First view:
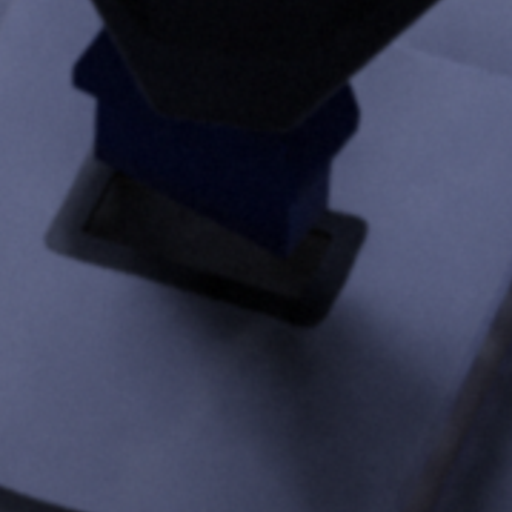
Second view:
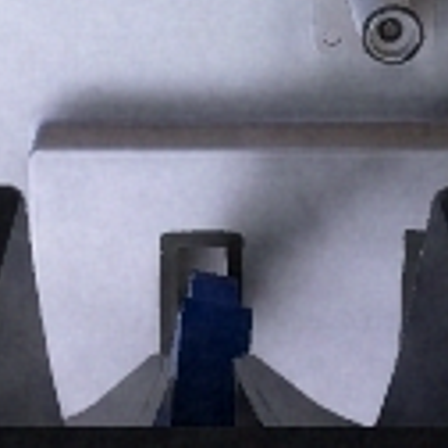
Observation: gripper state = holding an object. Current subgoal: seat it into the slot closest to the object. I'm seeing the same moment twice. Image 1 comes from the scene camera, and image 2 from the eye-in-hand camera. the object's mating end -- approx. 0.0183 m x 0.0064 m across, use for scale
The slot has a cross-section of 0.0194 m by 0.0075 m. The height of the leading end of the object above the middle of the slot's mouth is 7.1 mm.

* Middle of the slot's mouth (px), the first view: (207, 233)
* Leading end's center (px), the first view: (210, 182)
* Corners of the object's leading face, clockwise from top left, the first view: (137, 106), (328, 207), (285, 259), (93, 157)
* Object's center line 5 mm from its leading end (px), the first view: (212, 143)
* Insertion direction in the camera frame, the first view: [-0.01, 0.65, 0.76]
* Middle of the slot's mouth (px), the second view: (201, 307)
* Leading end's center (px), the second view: (203, 334)
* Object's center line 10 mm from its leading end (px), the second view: (202, 378)
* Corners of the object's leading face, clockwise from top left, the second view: (192, 269), (237, 277), (213, 398), (169, 390)
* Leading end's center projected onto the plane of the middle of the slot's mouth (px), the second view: (203, 303)
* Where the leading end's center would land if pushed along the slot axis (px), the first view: (212, 238)
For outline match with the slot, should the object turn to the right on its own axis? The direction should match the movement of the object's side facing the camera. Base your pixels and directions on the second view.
No
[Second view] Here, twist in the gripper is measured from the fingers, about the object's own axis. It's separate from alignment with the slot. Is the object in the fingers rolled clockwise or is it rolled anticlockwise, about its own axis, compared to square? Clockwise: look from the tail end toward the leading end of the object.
Clockwise
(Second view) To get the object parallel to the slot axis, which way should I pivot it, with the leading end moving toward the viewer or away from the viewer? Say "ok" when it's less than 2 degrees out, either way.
Toward
